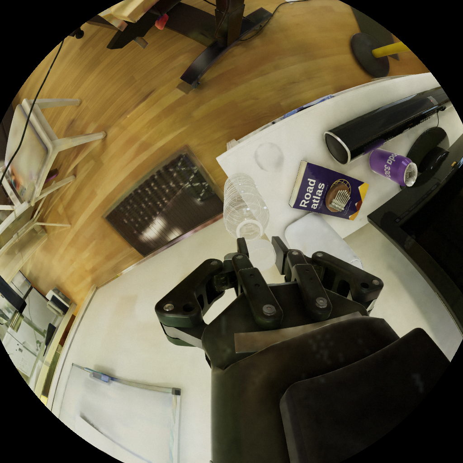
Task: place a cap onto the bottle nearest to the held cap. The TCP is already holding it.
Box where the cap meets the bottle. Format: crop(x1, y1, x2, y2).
crop(200, 180, 300, 280)
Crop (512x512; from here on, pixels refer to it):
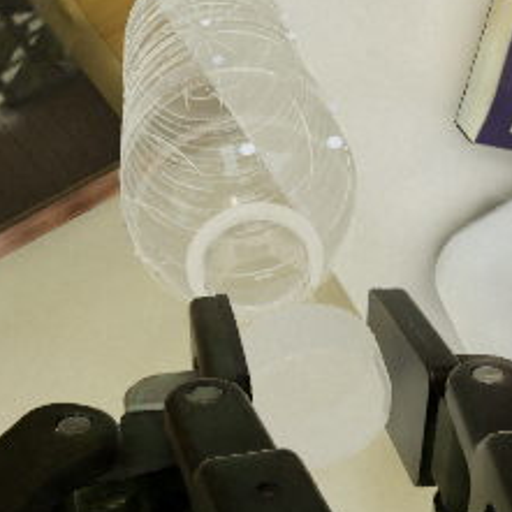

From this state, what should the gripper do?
Move the cap 4.9 mm left and 5.3 mm to the far side. Then guide it straight on.
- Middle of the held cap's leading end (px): x=302, y=366
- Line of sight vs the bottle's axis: 35 deg
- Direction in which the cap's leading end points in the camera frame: [-0.03, -0.53, 0.85]
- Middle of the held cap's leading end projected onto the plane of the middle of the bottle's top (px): x=279, y=271
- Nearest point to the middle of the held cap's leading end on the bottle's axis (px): x=282, y=393
